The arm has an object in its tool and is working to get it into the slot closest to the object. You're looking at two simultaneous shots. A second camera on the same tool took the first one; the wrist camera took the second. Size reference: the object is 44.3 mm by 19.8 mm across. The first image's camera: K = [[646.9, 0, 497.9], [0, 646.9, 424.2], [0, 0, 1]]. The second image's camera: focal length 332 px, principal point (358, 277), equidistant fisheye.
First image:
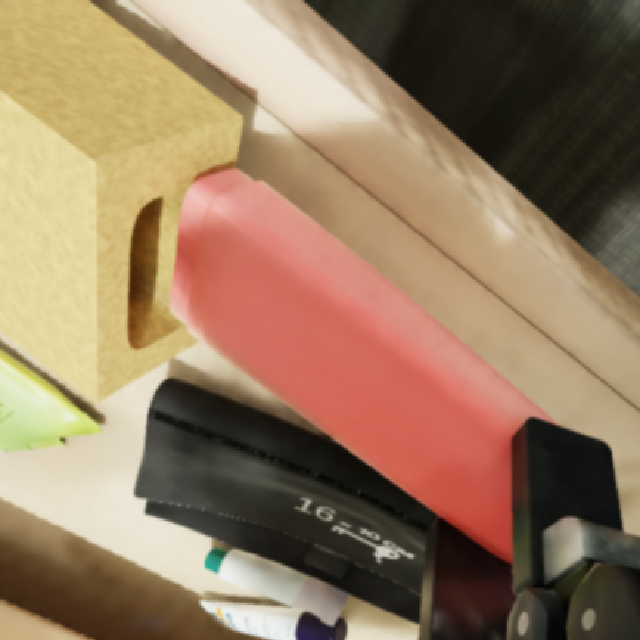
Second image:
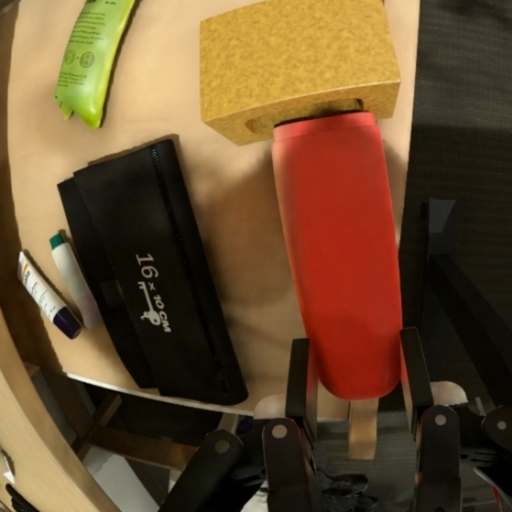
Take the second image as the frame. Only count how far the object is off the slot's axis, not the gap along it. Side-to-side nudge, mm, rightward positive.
-7 mm

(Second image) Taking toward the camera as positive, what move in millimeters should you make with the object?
8 mm

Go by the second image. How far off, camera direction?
8 mm too far from the camera.
